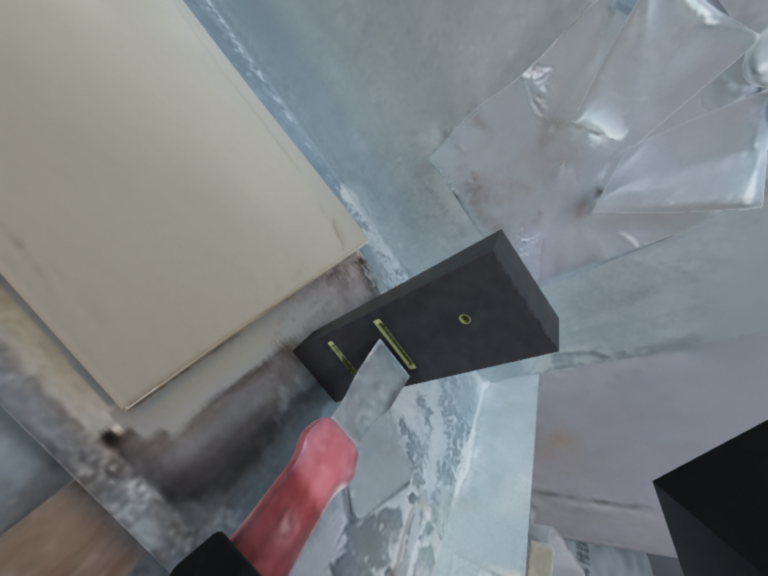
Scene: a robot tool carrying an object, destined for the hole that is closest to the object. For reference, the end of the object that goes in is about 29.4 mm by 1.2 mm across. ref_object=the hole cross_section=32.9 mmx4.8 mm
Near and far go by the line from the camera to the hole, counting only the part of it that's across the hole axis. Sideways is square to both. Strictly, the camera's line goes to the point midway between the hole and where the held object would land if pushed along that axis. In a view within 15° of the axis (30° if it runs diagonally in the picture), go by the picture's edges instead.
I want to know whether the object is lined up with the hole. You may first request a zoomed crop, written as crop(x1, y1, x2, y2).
crop(210, 246, 540, 576)
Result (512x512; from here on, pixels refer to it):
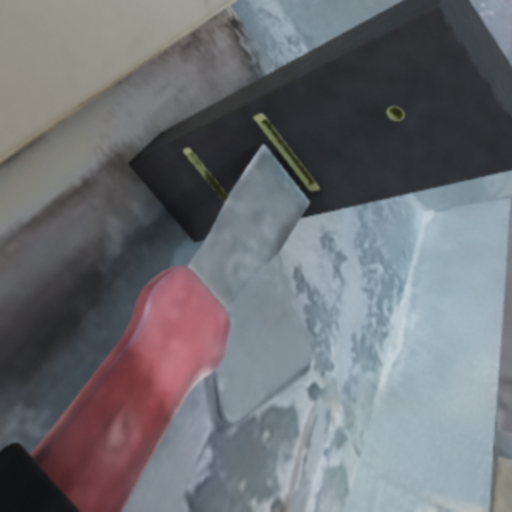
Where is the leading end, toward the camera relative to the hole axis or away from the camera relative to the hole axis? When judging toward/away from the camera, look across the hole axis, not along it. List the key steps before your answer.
Leading end at [286, 172], hole at [287, 153]
Gap along the axis ≈ 5.5 mm
Pushed straight in, it lands at [292, 163]
Its miss has a component of 5.2 px away from the camera
Scale that way ≈ 1.72 px/mm
Offset = 5.2 / 1.72 = 3.0 mm
Final answer: away
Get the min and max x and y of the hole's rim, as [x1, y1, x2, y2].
[257, 118, 315, 186]
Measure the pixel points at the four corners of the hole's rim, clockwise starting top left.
[257, 122], [266, 118], [315, 183], [307, 186]
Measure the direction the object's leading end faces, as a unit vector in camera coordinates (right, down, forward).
[0.46, -0.47, 0.75]
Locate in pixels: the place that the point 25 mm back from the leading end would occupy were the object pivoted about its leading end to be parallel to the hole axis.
[256, 221]
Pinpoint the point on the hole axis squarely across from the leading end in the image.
[280, 162]
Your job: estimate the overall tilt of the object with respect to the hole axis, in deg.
1
